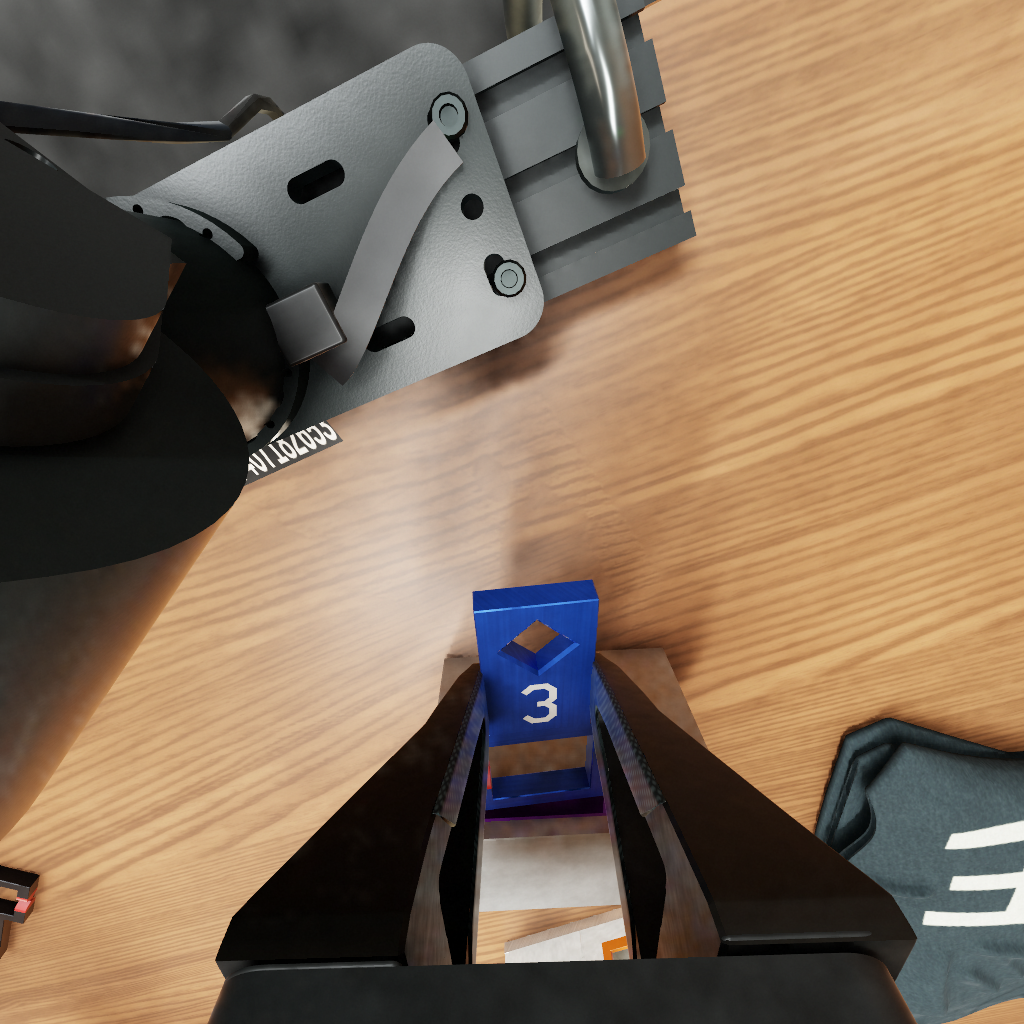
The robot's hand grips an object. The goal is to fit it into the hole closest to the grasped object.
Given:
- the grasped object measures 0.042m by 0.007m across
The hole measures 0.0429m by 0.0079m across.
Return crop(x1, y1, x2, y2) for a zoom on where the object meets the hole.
crop(300, 490, 740, 930)
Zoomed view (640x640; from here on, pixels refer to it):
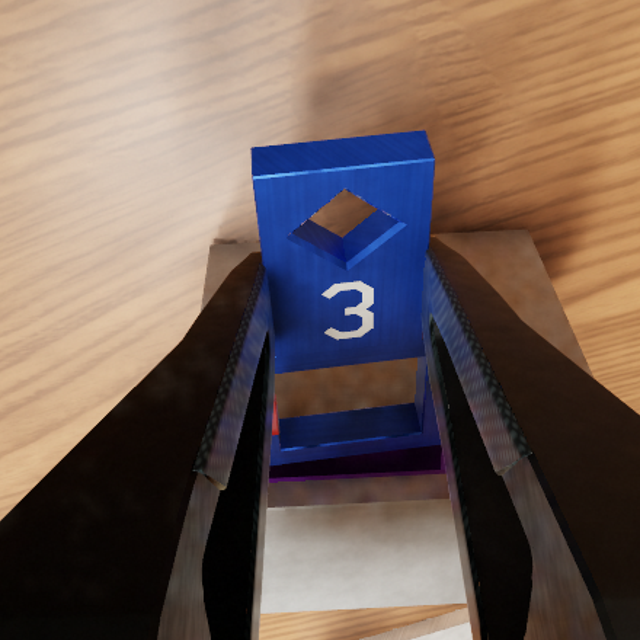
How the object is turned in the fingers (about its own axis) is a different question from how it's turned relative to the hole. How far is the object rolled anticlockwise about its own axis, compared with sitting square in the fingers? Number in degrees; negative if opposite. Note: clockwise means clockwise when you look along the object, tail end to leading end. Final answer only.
+5
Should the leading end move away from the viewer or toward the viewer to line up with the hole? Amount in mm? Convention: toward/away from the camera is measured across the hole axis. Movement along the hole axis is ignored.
Toward, 0.5 mm
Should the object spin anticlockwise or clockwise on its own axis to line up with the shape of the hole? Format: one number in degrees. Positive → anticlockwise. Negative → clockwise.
-4
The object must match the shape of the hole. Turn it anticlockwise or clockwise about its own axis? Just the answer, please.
Clockwise
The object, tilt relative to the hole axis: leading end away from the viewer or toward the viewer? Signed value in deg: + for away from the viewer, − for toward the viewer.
+10
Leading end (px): (349,439)
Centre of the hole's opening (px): (348,457)
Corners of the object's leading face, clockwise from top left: (253,435), (439,412), (447,444), (255,468)
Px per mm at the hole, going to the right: 4.5
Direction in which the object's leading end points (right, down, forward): [0.05, 0.83, 0.56]
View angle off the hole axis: 35°
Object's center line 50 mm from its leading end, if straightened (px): (344,263)
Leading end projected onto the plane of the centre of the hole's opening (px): (350,454)
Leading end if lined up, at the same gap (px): (348,442)
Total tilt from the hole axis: 10°
